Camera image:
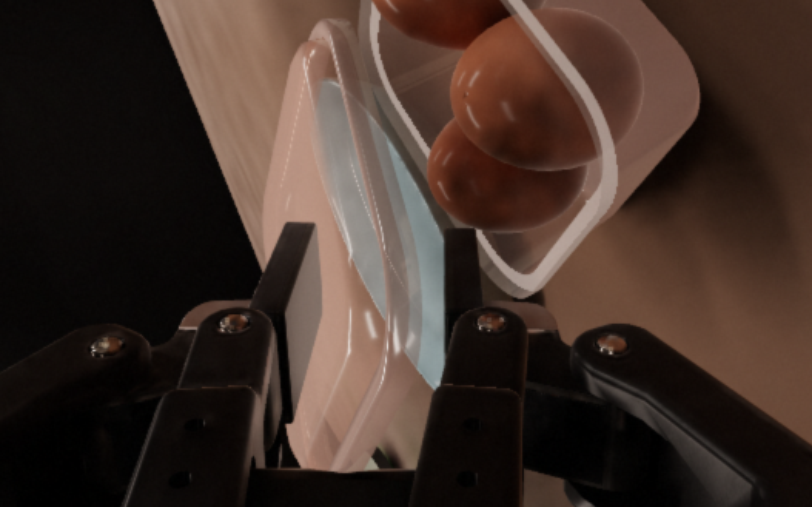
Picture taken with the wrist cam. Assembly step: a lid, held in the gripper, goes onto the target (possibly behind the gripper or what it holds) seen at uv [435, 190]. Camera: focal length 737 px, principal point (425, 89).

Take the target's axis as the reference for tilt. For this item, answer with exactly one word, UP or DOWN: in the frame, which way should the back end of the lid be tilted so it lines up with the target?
DOWN
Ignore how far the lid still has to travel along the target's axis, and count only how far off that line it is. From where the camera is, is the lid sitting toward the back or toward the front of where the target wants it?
back
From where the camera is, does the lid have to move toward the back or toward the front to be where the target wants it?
front
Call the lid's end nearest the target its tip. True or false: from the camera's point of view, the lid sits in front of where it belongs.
False
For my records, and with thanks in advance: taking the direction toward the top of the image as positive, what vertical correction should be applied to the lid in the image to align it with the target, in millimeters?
+2.6 mm
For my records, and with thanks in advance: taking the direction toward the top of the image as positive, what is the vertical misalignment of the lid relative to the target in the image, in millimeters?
-2.6 mm
